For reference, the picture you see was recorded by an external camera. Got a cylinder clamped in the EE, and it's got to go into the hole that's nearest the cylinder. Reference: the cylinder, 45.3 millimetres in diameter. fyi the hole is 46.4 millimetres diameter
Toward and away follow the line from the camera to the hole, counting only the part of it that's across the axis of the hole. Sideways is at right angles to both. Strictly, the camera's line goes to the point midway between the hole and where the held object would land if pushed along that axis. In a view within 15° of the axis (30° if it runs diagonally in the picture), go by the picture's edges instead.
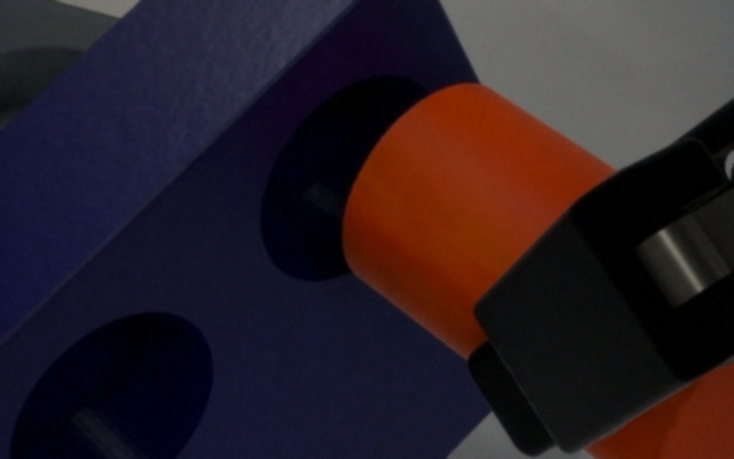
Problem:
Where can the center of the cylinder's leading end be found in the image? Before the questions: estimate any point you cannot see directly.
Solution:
(426, 184)
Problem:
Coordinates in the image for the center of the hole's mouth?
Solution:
(354, 180)
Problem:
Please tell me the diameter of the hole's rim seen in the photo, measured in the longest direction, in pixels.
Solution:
232 px
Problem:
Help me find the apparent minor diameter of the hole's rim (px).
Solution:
147 px
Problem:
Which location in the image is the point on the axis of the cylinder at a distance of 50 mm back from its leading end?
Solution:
(614, 317)
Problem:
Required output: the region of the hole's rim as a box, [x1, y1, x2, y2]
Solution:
[260, 75, 442, 281]
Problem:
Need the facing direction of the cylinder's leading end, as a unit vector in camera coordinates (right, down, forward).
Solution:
[-0.67, -0.50, 0.55]
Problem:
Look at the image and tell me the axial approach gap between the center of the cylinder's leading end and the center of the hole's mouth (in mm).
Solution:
12.7 mm
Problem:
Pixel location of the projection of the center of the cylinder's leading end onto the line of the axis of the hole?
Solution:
(394, 210)
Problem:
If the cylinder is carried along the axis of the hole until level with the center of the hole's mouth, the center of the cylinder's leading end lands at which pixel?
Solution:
(386, 155)
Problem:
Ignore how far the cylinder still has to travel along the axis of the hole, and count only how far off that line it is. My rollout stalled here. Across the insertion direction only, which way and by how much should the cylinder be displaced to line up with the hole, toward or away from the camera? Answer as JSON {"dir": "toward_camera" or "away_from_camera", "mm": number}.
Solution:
{"dir": "toward_camera", "mm": 3.6}
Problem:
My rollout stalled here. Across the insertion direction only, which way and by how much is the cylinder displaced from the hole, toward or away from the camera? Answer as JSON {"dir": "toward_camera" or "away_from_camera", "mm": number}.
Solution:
{"dir": "away_from_camera", "mm": 3.6}
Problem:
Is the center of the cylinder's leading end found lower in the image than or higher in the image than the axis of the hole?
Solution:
Higher
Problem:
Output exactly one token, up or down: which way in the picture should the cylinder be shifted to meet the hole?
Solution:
down
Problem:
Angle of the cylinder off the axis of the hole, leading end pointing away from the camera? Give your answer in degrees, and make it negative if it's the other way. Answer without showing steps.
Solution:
-4
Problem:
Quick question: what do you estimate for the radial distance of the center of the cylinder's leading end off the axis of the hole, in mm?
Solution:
8.6 mm
